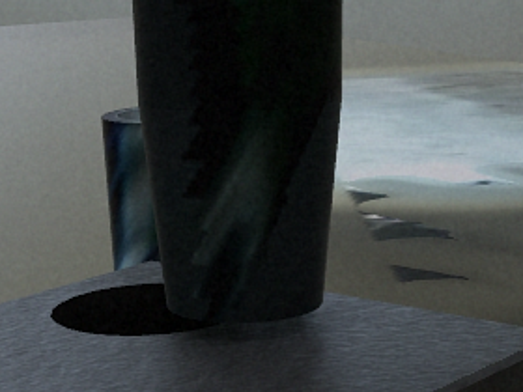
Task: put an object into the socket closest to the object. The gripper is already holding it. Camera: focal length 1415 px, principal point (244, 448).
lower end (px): (244, 302)
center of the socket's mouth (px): (150, 307)
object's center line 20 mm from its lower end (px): (240, 133)
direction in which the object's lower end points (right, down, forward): [0.02, 0.94, 0.35]
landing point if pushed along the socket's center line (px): (245, 318)
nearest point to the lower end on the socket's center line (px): (148, 291)

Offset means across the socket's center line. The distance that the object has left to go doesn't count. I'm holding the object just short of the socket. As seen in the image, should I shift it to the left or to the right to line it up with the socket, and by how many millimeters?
To the left, 12 mm

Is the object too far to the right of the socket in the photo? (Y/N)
Y

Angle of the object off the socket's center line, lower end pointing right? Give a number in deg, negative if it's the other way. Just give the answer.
-1

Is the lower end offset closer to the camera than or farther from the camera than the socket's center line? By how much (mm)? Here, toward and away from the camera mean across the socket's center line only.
7 mm closer

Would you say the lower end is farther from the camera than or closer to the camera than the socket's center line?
closer
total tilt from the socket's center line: 1 deg
